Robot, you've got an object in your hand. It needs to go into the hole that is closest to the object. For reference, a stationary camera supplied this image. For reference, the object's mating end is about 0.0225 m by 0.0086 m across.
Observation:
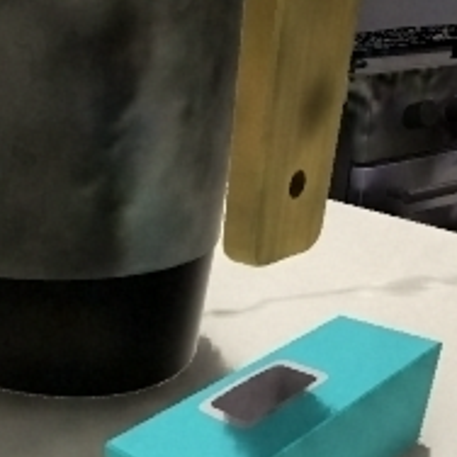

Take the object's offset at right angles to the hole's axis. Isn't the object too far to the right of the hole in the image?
No
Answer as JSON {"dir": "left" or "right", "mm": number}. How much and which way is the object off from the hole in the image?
{"dir": "left", "mm": 1}
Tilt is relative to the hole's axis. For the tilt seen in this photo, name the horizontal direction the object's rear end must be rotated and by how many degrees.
Left, 2.5°
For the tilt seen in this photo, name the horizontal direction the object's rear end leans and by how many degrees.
Right, 2.5°
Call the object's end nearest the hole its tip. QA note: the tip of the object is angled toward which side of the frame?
Left
